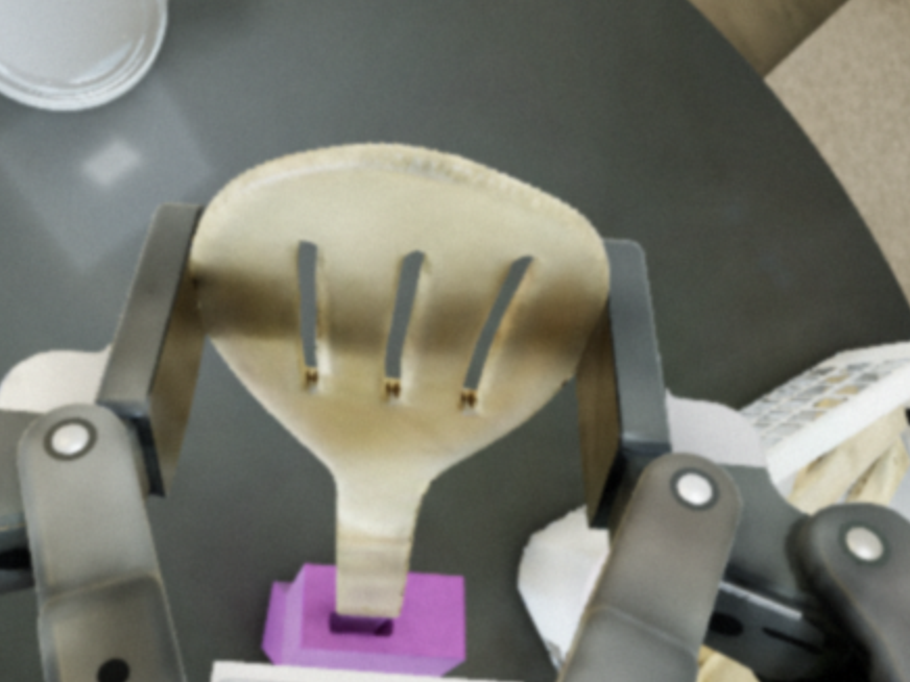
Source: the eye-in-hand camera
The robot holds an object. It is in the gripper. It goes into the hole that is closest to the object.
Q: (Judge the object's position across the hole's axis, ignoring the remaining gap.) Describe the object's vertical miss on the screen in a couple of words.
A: Too far up
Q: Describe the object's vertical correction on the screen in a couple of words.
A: Move it down
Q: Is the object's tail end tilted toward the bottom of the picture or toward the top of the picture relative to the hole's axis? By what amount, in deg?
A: Down, 5 deg
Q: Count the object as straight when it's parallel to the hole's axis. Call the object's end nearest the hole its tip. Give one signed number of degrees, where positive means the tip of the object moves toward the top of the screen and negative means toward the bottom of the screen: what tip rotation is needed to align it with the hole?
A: -5
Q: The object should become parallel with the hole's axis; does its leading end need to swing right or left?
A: Left
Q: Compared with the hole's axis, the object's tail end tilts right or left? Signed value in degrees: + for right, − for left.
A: -11
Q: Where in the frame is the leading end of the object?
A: (368, 608)
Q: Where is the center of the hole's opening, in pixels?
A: (361, 624)
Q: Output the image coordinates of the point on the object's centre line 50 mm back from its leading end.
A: (372, 583)
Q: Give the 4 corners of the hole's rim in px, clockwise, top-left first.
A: (329, 611), (393, 615), (393, 637), (328, 633)
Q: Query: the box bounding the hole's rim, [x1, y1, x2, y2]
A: [328, 611, 393, 637]
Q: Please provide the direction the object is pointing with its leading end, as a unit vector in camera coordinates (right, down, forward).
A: [-0.08, 0.46, 0.88]
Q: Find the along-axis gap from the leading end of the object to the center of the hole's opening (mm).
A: 8.5 mm
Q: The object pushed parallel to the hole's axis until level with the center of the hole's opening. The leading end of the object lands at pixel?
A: (363, 614)
